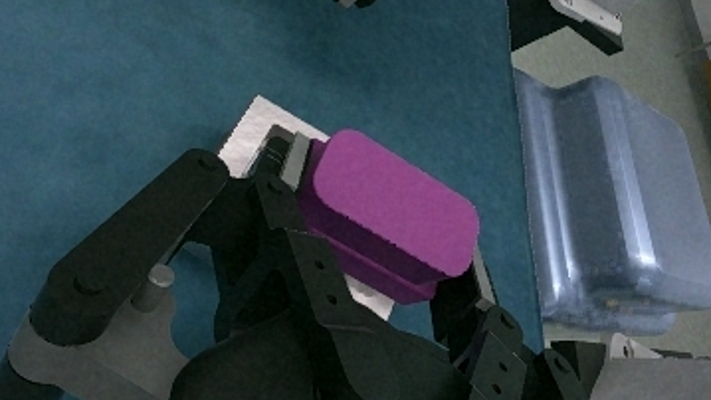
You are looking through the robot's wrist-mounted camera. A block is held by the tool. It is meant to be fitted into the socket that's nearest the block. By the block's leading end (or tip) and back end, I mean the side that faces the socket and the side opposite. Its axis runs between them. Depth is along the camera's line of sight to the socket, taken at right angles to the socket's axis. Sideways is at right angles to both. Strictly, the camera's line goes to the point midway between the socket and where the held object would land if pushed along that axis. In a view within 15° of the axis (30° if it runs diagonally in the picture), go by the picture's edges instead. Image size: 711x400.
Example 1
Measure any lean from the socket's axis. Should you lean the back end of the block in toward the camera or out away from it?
toward
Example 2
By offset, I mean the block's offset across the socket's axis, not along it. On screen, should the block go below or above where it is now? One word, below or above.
above
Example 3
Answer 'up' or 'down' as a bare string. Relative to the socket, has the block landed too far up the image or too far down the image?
down
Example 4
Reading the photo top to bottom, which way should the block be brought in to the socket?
Toward the top
